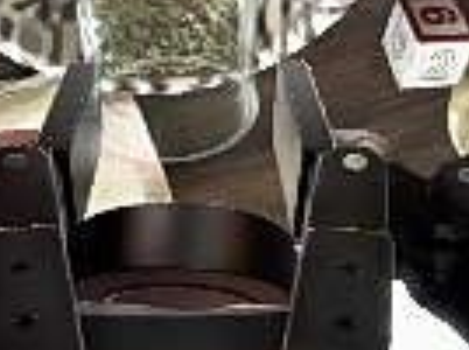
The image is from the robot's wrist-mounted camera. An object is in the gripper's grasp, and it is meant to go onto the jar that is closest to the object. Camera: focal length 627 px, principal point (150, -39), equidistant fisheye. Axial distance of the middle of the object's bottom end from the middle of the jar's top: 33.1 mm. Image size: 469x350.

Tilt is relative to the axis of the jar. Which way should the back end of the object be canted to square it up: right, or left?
It should be canted right.
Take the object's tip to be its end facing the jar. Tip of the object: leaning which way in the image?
Right
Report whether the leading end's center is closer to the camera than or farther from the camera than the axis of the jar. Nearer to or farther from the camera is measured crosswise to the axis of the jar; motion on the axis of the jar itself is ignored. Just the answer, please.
farther
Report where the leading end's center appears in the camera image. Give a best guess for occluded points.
(181, 255)
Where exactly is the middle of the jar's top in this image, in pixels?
(171, 114)
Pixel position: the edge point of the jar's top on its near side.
(168, 55)
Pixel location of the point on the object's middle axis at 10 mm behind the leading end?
(178, 303)
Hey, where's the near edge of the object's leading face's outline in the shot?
(179, 201)
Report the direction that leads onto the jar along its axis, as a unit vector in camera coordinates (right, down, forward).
[-0.02, -0.62, 0.78]
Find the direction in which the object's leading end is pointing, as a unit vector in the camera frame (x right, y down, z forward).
[0.07, -0.62, 0.78]
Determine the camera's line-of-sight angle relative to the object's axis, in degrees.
65
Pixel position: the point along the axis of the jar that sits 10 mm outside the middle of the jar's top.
(173, 152)
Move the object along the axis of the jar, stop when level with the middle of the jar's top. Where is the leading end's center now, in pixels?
(174, 121)
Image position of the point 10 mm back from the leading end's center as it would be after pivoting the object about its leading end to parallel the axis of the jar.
(183, 303)
